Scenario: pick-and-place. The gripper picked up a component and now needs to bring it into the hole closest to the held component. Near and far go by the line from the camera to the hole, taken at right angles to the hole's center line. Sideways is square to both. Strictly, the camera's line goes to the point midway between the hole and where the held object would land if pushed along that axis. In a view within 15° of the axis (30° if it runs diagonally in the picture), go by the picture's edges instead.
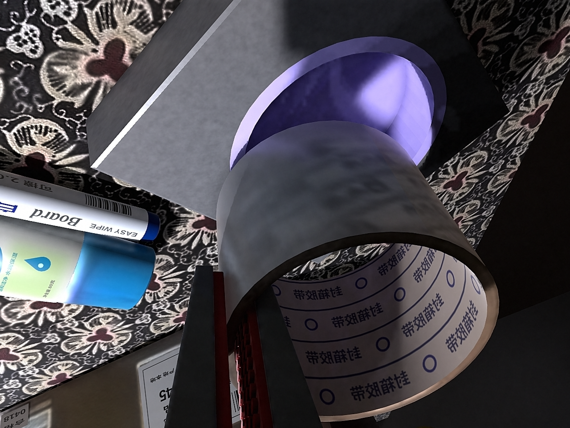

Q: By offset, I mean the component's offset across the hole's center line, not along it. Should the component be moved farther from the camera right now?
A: No

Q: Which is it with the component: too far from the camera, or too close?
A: Too far from the camera, 6.0 mm.

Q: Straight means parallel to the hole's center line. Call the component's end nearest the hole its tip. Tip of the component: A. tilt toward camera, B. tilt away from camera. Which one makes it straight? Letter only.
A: A

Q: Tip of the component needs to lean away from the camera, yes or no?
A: No

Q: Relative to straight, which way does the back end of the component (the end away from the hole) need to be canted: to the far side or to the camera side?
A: Far side

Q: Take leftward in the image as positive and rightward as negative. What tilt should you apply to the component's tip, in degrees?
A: 5°

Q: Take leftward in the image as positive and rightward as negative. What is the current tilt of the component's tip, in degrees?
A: -5°

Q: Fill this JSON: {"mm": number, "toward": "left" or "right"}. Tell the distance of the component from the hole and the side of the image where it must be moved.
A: {"mm": 20.4, "toward": "right"}

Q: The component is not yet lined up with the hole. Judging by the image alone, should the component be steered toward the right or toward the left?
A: Toward the right

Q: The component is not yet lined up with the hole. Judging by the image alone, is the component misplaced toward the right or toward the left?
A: Toward the left
